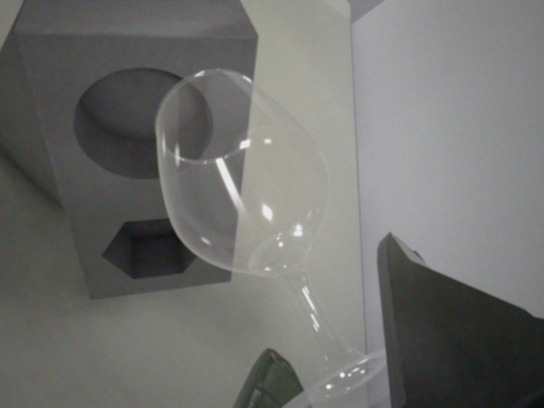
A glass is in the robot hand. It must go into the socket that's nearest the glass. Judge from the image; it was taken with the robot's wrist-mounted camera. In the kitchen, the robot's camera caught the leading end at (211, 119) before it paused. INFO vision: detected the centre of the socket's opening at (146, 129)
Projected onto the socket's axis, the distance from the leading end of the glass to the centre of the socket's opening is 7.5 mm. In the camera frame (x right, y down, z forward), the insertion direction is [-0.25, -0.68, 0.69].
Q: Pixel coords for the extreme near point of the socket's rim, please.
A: (132, 67)

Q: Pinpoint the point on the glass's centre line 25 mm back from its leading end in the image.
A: (232, 158)

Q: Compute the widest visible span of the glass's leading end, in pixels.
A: 113

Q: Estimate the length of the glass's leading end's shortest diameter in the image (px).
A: 88

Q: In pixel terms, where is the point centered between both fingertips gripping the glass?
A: (354, 323)

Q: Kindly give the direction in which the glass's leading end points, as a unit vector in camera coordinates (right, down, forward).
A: [-0.40, -0.68, 0.61]

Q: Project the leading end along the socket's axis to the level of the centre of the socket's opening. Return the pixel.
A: (208, 108)

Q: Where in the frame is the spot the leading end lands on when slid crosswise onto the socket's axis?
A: (147, 140)

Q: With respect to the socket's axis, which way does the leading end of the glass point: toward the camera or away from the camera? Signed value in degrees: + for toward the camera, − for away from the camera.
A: 3

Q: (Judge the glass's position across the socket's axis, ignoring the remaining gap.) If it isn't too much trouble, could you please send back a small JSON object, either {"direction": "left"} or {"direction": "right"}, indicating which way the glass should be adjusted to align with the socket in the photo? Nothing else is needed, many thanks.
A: {"direction": "left"}

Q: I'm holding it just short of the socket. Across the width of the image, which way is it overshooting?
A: To the right.

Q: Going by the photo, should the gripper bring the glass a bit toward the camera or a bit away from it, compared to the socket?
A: A bit away from the camera, 6 mm.

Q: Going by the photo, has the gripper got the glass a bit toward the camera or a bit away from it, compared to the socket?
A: A bit toward the camera, 6 mm.

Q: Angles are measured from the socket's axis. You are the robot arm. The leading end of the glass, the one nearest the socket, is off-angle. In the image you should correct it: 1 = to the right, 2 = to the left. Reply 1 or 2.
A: 1

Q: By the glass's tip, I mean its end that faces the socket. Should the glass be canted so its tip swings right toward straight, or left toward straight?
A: Right

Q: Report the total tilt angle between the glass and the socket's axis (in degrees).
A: 10
